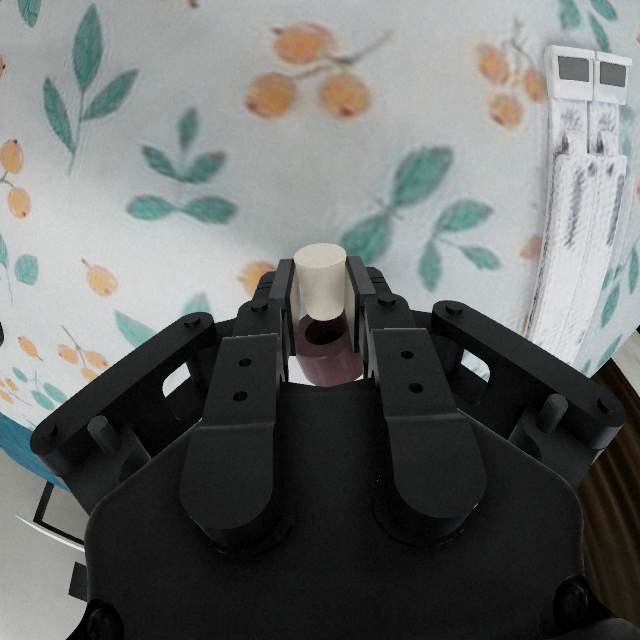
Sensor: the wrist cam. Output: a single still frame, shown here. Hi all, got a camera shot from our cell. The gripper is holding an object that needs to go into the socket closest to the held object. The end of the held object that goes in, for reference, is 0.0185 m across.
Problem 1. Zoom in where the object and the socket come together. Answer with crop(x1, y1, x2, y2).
crop(250, 230, 380, 360)
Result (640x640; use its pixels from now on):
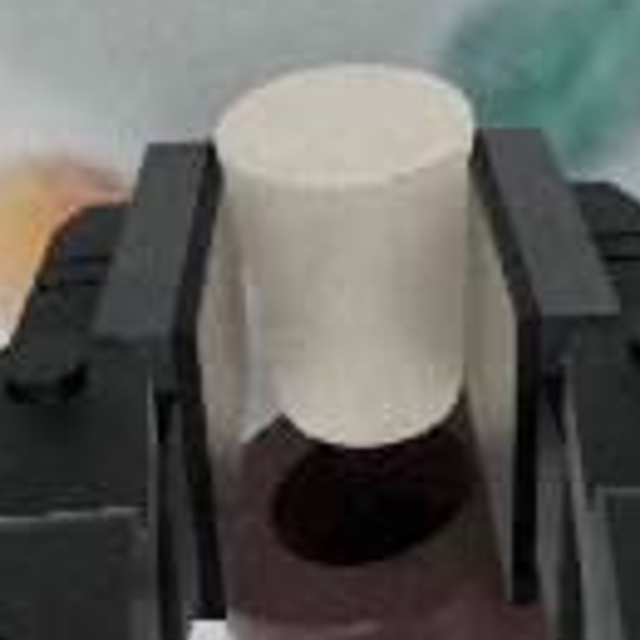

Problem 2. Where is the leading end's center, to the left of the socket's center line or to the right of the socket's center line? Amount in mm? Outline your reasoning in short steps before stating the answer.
Leading end at x=369, y=390, socket at x=371, y=489
Gap along the axis ≈ 10.0 mm
Pushed straight in, it lands at x=399, y=475
Its miss has a component of 31.1 px to the right
Scale that way ≈ 10.99 px/mm
Offset = 31.1 / 10.99 = 2.8 mm
So: 2.8 mm right

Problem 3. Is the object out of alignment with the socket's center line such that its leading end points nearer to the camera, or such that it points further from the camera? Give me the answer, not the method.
Further

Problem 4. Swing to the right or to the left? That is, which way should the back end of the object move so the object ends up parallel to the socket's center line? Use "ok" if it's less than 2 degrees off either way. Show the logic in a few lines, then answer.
Leading end at x=369, y=390
20 mm back along its center line: x=350, y=193
If it were straight, that would be at x=302, y=197
The difference has a component of 46.2 px to the right
At about 12.51 px/mm, that's 46.2 / 12.51 = 3.7 mm
Its back end leans asin(3.7 / 20) = 11° that way, so its leading end points to the left
So: Left

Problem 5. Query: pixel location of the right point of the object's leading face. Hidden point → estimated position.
x=458, y=373

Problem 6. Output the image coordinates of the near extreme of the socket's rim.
x=394, y=556

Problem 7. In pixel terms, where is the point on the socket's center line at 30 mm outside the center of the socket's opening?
x=270, y=212

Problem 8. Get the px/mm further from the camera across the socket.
6.8

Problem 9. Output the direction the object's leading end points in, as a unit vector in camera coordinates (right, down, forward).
[0.09, 0.77, 0.64]
